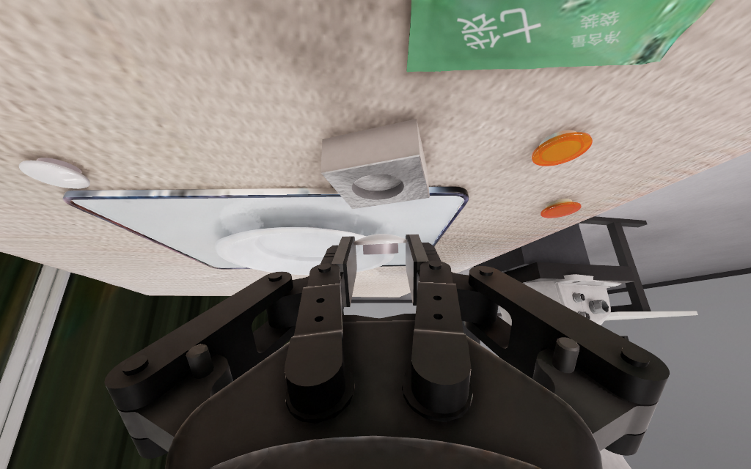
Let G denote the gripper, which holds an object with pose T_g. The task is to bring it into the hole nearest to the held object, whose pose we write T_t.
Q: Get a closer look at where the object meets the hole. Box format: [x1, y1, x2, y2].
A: [300, 150, 420, 270]
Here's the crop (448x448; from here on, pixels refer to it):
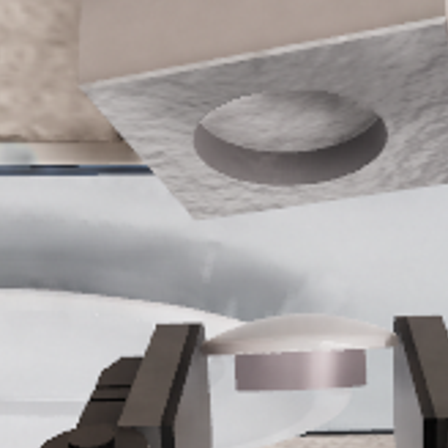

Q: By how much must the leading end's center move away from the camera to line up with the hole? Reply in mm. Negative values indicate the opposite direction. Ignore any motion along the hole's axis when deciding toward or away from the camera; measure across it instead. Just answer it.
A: +0.6

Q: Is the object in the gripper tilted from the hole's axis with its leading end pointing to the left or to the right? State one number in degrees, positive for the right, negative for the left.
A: -1

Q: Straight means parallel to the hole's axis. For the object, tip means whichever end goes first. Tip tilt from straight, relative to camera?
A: 17° toward the camera.

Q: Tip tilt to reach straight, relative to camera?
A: 17° away from the camera.
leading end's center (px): (298, 314)
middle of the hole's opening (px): (290, 141)
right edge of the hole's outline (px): (387, 138)
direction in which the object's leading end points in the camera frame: [-0.05, -1.00, 0.04]
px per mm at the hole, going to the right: 6.4
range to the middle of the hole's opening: 16.8 cm
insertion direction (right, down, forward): [-0.03, -0.94, 0.34]
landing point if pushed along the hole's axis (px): (292, 139)
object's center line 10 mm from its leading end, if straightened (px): (300, 380)
